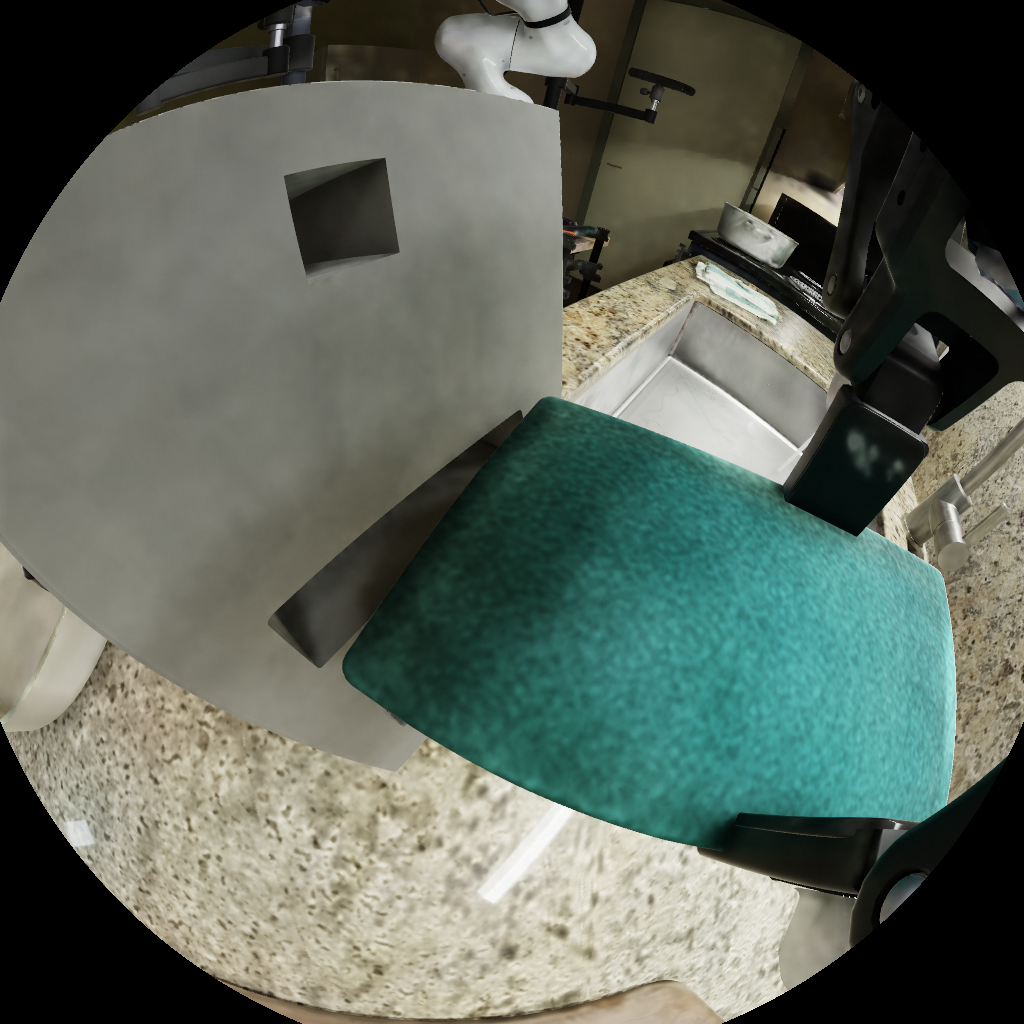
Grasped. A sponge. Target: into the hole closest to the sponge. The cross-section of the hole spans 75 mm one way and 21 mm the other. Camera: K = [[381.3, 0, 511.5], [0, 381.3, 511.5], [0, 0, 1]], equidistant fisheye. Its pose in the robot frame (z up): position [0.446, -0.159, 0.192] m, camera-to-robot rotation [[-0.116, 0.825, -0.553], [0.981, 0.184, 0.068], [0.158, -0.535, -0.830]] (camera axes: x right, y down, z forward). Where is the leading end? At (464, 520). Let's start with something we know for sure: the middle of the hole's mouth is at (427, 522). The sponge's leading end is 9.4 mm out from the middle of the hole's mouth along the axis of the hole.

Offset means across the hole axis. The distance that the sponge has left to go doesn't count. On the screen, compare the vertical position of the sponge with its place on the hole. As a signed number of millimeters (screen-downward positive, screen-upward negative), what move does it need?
+4.0 mm
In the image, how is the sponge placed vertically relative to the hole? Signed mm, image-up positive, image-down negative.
+4.0 mm
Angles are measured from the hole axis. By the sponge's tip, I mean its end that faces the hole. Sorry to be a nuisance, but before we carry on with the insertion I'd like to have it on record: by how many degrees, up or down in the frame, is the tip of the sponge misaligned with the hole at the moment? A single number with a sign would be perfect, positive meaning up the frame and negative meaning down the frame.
-6°
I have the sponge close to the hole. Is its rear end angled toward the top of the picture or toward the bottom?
Top
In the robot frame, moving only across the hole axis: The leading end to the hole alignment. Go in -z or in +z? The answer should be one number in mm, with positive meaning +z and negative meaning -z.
-4.1
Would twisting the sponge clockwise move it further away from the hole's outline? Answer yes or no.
No
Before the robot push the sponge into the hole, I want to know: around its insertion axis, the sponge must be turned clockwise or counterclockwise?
Clockwise
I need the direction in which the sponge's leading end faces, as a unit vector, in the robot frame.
[-0.34, -0.93, -0.16]
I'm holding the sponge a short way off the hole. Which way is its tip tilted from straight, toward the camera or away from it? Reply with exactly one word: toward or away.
toward
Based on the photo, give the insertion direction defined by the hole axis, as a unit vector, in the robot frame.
[-0.49, -0.83, -0.27]
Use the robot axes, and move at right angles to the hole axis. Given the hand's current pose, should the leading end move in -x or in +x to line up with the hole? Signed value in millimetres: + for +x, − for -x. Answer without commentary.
2.6
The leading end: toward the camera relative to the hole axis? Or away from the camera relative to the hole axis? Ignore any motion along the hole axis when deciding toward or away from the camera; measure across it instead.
toward
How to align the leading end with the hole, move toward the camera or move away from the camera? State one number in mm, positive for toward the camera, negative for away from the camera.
-2.8
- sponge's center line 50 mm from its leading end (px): (711, 624)
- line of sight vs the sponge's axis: 69°
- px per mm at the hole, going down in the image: 4.8
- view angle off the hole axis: 54°
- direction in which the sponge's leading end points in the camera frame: [-0.89, -0.37, 0.26]
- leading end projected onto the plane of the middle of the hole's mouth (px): (430, 501)
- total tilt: 12°
